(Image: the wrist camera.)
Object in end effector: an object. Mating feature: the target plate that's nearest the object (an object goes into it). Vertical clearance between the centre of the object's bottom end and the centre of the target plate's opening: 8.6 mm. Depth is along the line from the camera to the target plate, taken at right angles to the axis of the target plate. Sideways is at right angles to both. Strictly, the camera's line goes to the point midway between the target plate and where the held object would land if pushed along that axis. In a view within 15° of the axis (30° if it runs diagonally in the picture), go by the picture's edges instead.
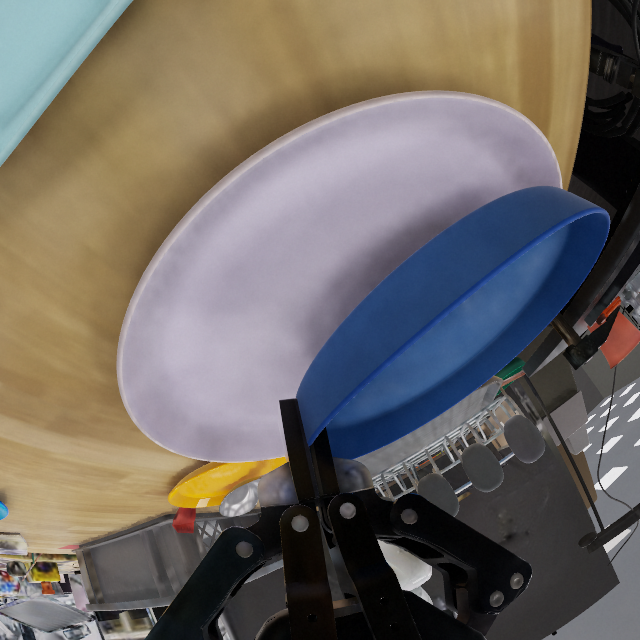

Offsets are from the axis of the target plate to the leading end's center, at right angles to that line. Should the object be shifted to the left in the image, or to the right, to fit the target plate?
It should be shifted to the left.
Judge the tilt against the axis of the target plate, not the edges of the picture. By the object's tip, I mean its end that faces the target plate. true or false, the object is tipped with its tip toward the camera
true
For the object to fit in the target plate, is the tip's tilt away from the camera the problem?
No
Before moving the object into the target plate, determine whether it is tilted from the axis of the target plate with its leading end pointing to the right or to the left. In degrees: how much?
Left, 1°
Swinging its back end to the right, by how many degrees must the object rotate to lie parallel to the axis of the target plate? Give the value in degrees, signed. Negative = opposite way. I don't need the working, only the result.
-1
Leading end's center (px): (450, 330)
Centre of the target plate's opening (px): (388, 351)
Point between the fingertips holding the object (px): (296, 409)
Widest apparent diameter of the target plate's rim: 491 px
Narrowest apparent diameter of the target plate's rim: 281 px
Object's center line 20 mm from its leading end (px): (474, 361)
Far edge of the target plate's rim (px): (429, 388)
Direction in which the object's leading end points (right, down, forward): [-0.44, -0.73, 0.52]
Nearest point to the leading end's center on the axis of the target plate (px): (396, 365)
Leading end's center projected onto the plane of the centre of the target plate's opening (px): (441, 318)
